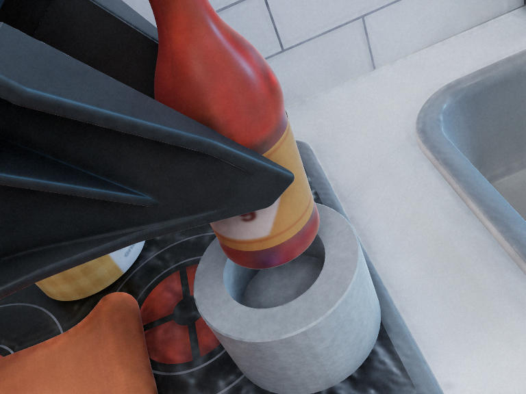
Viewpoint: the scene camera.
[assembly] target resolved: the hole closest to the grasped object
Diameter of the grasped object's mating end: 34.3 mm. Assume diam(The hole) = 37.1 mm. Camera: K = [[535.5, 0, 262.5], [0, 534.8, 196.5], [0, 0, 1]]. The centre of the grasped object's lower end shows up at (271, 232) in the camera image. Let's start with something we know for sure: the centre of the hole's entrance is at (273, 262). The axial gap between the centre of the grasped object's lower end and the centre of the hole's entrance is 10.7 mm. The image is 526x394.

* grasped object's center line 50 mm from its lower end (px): (222, 112)
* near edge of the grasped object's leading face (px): (288, 265)
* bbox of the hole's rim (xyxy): [223, 222, 325, 308]
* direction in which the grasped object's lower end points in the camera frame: [0.28, 0.71, 0.64]
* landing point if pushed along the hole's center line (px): (281, 252)
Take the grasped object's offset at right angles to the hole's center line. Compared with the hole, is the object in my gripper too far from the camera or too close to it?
It's too far from the camera.
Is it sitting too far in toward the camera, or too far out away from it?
Too far out away from it
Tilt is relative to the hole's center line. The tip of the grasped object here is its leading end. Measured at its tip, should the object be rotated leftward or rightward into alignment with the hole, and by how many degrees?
Rightward, 3°
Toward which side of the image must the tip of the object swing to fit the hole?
Right
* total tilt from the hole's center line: 3°
